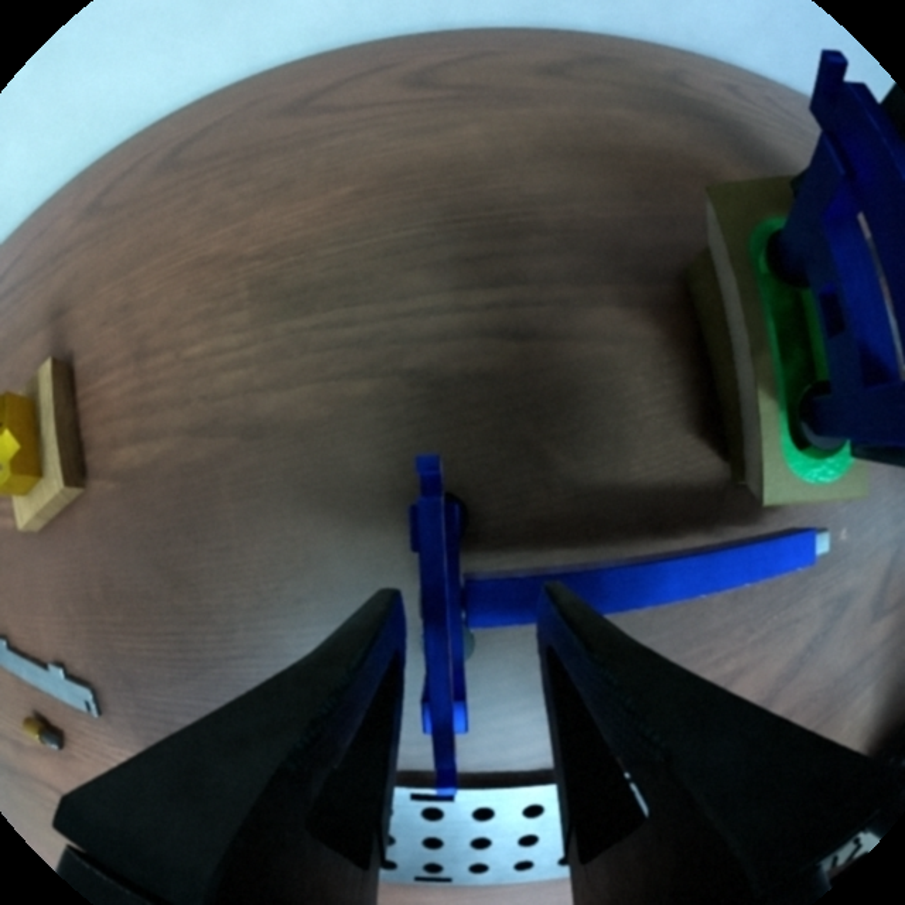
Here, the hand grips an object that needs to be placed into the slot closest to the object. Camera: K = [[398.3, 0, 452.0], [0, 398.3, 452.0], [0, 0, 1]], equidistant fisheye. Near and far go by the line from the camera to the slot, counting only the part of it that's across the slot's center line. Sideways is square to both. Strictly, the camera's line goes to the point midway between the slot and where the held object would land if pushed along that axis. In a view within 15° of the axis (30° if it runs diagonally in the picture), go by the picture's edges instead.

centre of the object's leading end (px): (812,335)
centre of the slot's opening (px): (809,343)
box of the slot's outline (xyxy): [759, 237, 850, 459]
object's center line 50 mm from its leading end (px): (874,291)
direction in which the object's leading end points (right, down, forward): [0.53, -0.07, 0.85]
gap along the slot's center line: 4.0 mm
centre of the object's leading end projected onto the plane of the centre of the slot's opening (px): (809,337)
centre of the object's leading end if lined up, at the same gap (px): (812,340)

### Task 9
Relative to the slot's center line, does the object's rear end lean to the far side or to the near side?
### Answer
far side

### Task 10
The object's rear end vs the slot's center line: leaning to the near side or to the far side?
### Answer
far side

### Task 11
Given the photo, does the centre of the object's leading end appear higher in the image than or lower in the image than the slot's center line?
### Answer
higher

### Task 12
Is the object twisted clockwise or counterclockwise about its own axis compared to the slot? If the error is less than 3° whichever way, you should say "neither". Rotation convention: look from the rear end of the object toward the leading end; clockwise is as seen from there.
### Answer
neither
